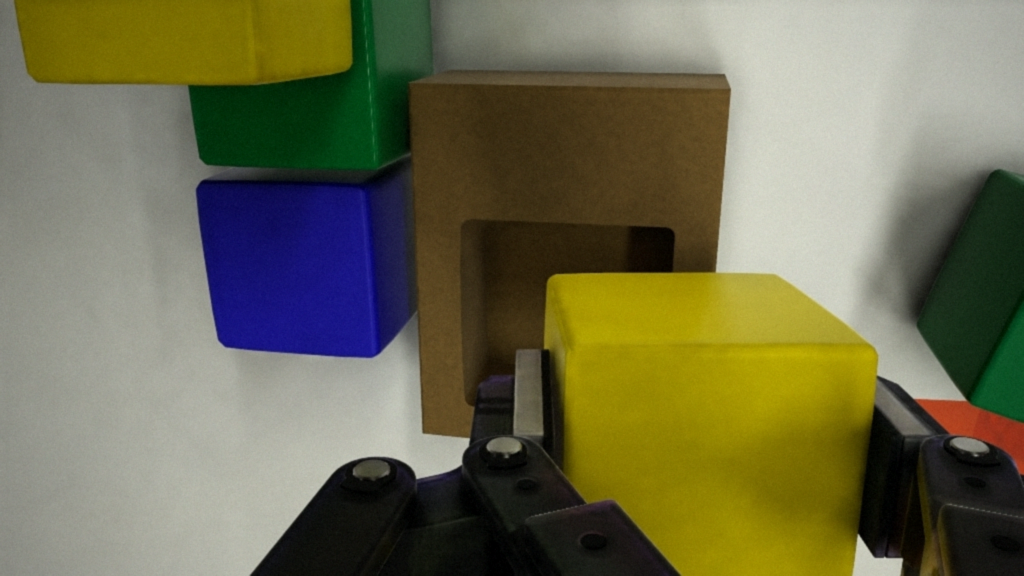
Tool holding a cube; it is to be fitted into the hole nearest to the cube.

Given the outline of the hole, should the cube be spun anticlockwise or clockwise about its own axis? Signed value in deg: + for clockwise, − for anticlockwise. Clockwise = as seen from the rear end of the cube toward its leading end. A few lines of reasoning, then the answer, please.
Across its leading end, its midline runs from [543, 379] to [770, 380]
Matched to the hole, that would run from [543, 379] to [770, 381]
So it's rolled about 0°
So: 0
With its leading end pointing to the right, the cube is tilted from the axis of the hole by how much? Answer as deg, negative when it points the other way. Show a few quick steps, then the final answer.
Leading end at [656, 380]
50 mm back along its center line: [706, 492]
If it were straight, that would be at [644, 509]
The difference has a component of 54.7 px to the right
At about 6.27 px/mm, that's 54.7 / 6.27 = 8.7 mm
Its rear end leans asin(8.7 / 50) = 10° that way, so its leading end points to the left
So: -10
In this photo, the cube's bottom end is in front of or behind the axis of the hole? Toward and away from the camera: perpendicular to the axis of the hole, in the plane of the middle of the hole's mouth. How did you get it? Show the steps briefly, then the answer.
Leading end at [656, 380], hole at [562, 322]
Gap along the axis ≈ 33.2 mm
Pushed straight in, it lands at [661, 324]
Its miss has a component of 21.7 px toward the viewer
Scale that way ≈ 3.57 px/mm
Offset = 21.7 / 3.57 = 6.1 mm
So: In front
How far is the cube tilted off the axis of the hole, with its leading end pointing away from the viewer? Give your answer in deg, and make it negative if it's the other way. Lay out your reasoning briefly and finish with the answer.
Leading end at [656, 380]
50 mm back along its center line: [706, 492]
If it were straight, that would be at [644, 509]
The difference has a component of 28.8 px toward the viewer
At about 5.27 px/mm, that's 28.8 / 5.27 = 5.5 mm
Its rear end leans asin(5.5 / 50) = 6° that way, so its leading end points away from the viewer
So: 6
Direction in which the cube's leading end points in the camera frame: [0.01, -0.26, 0.97]
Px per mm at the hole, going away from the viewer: 3.5
